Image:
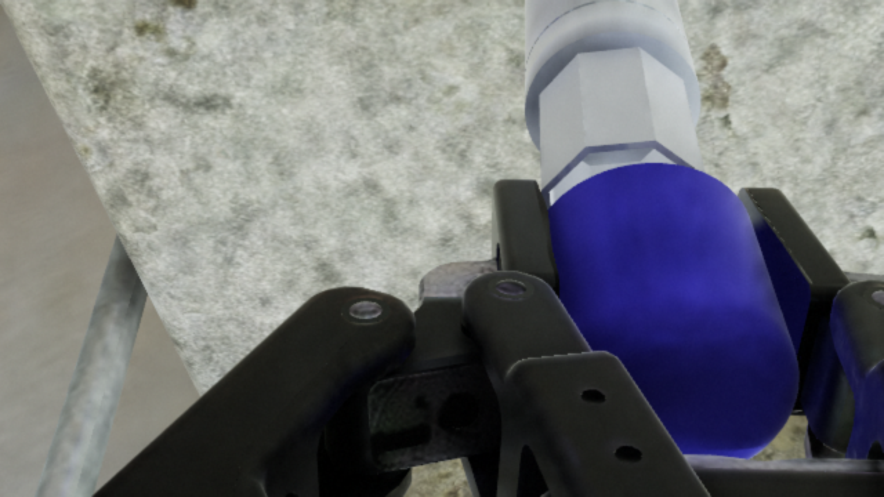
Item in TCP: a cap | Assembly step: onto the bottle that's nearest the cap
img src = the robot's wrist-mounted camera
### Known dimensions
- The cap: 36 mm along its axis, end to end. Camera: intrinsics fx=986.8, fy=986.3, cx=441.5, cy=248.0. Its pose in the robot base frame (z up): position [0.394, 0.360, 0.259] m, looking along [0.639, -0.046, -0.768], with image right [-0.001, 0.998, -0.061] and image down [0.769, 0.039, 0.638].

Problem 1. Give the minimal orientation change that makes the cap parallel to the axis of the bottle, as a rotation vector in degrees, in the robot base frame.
[2, 0, 0]
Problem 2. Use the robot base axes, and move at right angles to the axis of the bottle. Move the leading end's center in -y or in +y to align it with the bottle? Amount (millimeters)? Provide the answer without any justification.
-y, 1.2 mm
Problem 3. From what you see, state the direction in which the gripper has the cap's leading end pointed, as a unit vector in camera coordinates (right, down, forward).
[0.02, -0.64, 0.77]
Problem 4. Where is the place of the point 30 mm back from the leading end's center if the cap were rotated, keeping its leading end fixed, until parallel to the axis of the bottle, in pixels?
[660, 390]
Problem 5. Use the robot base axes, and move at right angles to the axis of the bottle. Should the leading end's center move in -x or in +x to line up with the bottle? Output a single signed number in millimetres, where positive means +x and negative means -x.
2.9
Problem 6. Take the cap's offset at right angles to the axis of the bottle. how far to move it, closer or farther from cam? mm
farther, 2.5 mm
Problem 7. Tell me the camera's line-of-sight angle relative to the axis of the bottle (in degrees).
38°
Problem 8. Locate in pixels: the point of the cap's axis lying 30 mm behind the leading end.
[669, 390]
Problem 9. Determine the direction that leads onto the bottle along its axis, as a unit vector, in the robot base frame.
[0.00, 0.00, -1.00]
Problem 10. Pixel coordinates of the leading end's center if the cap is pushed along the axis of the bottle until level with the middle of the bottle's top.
[632, 197]
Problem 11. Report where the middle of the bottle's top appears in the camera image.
[623, 209]
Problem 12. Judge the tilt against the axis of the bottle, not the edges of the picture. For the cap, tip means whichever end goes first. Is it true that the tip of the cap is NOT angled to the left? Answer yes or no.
no
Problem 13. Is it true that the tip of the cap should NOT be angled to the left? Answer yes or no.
yes
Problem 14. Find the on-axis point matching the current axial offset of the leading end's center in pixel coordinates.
[630, 266]
